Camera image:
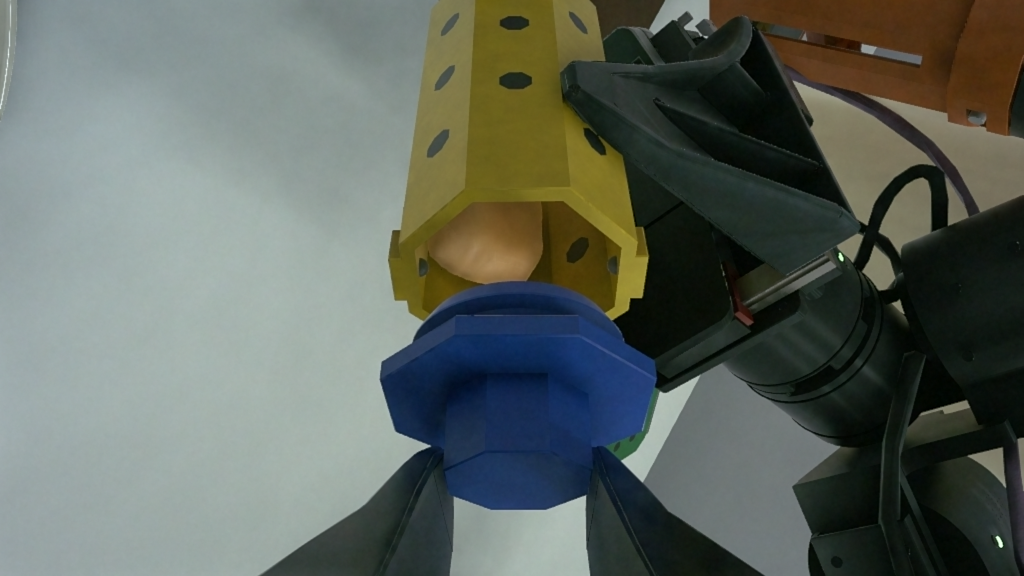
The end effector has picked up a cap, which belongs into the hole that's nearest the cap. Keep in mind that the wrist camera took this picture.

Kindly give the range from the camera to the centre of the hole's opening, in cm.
15.9 cm
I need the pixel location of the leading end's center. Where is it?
[518, 336]
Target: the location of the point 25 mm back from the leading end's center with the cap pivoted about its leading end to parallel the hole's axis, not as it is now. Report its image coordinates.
[520, 450]
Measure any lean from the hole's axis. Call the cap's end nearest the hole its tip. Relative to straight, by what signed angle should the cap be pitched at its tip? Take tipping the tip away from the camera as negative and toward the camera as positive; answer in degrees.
-8°
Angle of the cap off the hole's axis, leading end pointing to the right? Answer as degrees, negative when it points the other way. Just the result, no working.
1
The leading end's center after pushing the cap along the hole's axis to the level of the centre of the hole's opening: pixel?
[517, 278]
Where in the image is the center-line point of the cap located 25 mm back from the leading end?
[518, 460]
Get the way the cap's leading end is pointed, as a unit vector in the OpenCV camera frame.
[0.00, -0.80, 0.60]
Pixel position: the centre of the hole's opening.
[517, 279]
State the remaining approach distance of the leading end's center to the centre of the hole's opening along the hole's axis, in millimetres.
15.3 mm
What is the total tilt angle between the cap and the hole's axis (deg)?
8 degrees
